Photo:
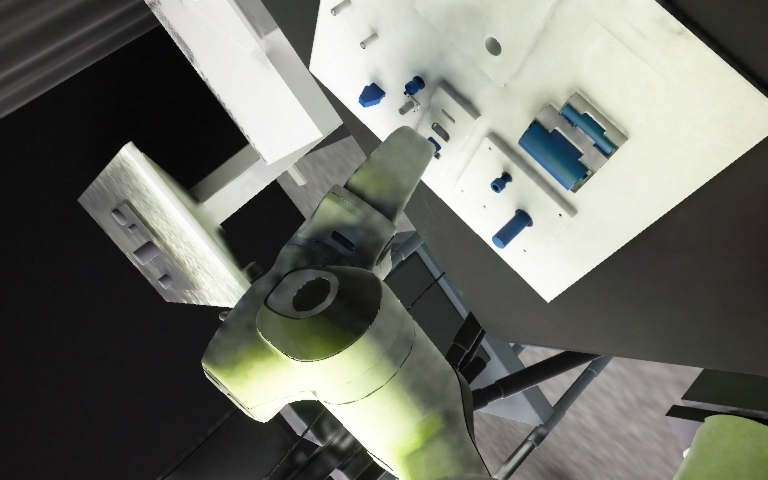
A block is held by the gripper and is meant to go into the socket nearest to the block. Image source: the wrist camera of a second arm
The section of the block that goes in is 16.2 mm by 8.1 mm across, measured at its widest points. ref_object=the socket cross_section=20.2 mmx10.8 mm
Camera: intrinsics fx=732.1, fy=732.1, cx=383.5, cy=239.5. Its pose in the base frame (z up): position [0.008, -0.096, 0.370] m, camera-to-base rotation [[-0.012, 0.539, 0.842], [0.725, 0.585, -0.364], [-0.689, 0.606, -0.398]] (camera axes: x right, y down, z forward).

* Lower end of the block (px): (435, 143)
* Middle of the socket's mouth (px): (440, 132)
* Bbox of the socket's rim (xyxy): [432, 123, 448, 140]
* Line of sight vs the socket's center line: 58 degrees
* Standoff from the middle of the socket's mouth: 13.5 mm
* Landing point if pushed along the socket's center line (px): (444, 135)

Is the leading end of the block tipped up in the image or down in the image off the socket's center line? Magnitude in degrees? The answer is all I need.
1 degree up

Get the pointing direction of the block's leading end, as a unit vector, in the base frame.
[0.00, -0.01, -1.00]

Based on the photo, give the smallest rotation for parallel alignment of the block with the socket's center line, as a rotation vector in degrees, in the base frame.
[1, 0, 0]

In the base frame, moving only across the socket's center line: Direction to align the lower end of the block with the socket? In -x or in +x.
-x

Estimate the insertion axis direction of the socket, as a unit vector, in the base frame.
[0.00, 0.00, -1.00]

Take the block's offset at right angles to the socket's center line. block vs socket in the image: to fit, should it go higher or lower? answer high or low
high

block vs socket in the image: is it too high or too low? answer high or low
low
